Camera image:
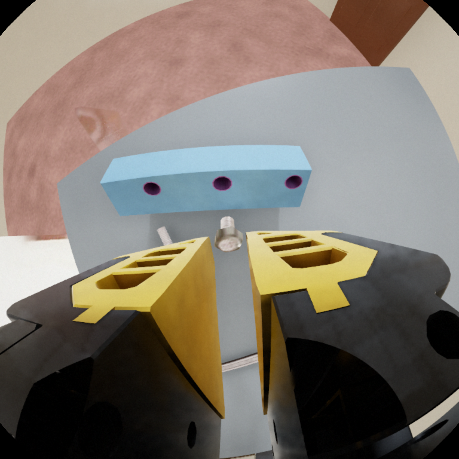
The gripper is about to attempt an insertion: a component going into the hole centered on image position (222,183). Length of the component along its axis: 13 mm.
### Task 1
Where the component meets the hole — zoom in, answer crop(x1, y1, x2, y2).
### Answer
crop(170, 160, 270, 260)
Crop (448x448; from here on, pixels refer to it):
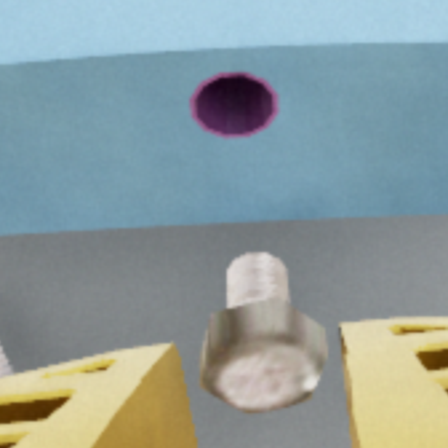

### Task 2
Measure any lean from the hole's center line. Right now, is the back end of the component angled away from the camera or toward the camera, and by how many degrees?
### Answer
Toward the camera, 10.5 degrees

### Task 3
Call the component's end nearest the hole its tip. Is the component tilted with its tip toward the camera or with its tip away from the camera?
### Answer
It's tilted 10.5° with its tip away from the camera.

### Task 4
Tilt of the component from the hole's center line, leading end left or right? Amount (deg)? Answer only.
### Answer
left, 0.7°

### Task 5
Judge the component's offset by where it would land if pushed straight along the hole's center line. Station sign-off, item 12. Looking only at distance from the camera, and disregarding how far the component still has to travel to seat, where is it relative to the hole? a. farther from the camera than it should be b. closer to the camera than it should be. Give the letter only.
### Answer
a

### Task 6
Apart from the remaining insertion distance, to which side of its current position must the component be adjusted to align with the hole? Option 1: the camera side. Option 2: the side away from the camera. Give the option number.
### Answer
1

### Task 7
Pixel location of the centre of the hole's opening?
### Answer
(234, 106)

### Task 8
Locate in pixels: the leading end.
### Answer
(256, 276)

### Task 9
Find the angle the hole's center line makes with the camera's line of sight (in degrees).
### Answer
41.8°

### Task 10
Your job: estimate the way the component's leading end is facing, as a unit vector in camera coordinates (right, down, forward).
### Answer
[-0.05, -0.69, 0.72]

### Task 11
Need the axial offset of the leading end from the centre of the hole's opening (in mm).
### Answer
4.6 mm

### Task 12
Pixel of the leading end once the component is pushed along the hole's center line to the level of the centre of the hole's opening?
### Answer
(255, 239)
